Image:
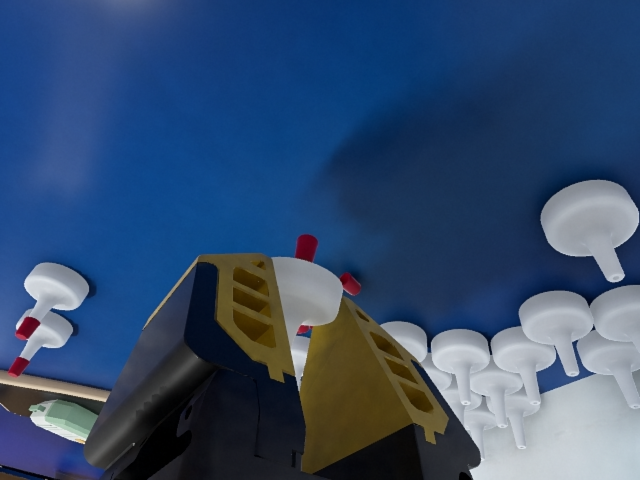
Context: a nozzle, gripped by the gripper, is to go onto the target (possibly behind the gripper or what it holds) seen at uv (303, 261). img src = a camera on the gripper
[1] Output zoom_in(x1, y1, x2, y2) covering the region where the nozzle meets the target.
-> zoom_in(230, 210, 360, 340)
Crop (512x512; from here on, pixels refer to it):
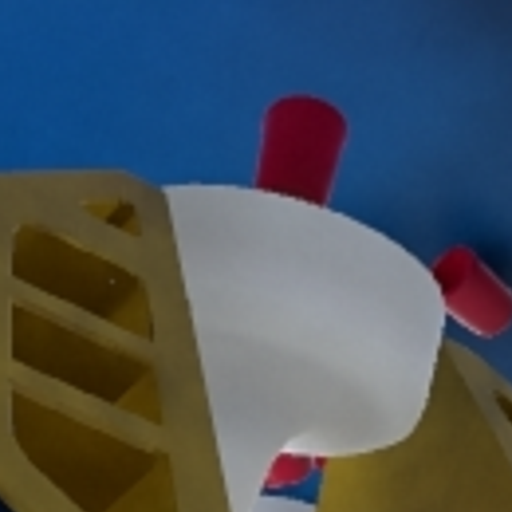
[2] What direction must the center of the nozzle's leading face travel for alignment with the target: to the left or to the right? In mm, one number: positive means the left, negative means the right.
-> 0.0
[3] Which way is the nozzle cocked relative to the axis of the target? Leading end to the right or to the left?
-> right
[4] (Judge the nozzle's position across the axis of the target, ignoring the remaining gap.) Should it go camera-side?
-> Yes.
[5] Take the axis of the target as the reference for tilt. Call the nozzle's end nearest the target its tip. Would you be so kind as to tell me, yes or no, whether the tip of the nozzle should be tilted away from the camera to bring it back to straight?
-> Yes
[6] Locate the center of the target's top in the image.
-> (289, 204)
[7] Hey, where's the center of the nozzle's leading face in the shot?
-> (274, 274)
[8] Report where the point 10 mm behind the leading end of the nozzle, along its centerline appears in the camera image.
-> (246, 373)
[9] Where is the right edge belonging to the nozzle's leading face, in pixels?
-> (444, 320)
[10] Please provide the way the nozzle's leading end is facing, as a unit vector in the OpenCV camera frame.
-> [0.23, -0.83, 0.50]
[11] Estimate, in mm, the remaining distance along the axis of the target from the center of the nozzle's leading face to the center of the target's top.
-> 7.1 mm
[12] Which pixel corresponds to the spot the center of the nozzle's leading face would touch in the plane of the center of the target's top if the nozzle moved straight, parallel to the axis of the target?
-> (286, 217)
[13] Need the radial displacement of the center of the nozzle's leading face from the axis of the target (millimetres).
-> 2.0 mm
